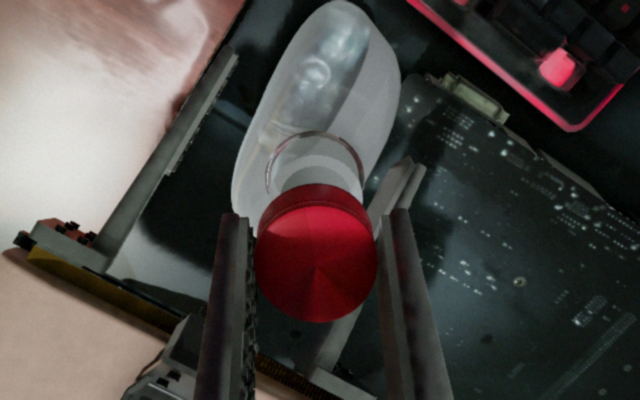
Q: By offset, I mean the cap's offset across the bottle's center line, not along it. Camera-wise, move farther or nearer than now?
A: Nearer
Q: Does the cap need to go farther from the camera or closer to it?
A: Closer to the camera, by 8.3 mm.
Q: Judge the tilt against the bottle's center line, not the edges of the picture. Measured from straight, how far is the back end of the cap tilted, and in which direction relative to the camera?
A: 3°, toward the camera
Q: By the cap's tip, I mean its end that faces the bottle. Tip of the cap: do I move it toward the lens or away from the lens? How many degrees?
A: Toward the lens, 3°
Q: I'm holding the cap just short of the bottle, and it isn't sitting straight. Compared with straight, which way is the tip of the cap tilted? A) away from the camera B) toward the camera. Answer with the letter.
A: A
